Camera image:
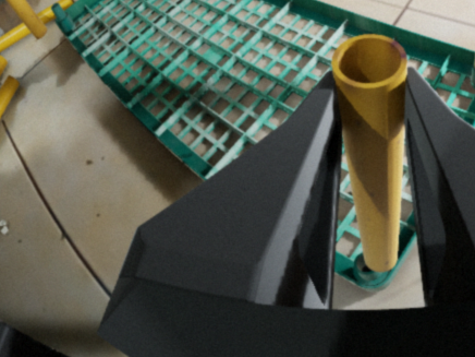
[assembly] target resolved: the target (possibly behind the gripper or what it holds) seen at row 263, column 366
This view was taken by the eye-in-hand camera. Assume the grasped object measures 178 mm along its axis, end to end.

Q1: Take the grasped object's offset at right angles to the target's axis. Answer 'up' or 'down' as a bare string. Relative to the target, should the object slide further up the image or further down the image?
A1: down
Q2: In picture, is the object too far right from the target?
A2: Yes
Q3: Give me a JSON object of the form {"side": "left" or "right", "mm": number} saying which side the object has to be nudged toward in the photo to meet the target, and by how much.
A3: {"side": "left", "mm": 9.2}
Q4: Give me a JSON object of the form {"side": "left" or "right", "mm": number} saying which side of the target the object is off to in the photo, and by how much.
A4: {"side": "right", "mm": 9.2}
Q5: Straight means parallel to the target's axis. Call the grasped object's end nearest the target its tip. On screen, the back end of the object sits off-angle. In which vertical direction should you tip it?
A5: Down
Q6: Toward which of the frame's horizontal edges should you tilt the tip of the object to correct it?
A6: Toward the top edge
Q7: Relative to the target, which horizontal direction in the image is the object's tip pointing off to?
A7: Left
